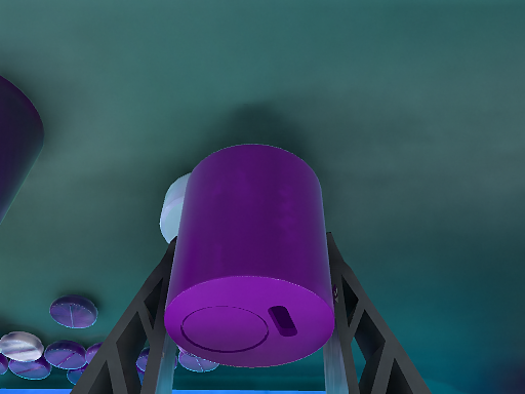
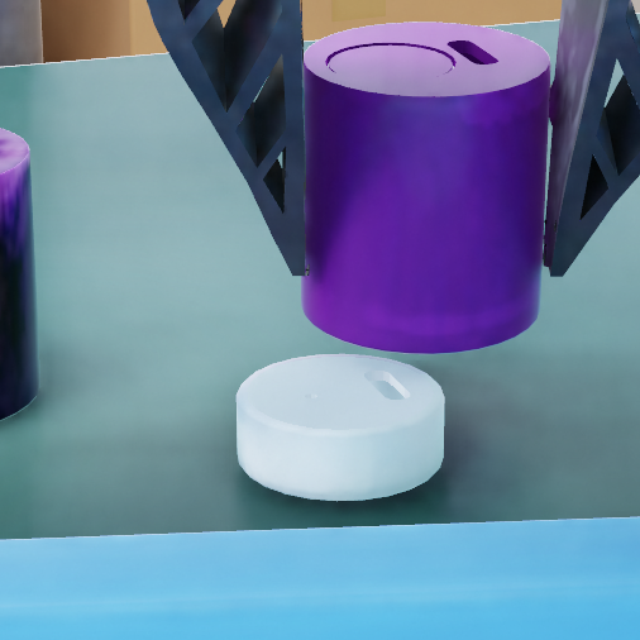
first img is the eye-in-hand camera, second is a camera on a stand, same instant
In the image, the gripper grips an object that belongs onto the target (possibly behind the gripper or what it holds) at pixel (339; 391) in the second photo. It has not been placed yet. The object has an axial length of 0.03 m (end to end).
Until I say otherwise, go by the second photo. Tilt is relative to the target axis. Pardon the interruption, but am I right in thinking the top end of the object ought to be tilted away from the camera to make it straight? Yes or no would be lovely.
Yes
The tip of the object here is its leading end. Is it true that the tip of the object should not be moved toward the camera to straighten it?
No
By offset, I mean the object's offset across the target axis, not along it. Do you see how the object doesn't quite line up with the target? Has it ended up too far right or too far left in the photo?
It's ended up too far right.
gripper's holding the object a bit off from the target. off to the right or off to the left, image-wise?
to the right
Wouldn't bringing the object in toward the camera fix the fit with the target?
Yes
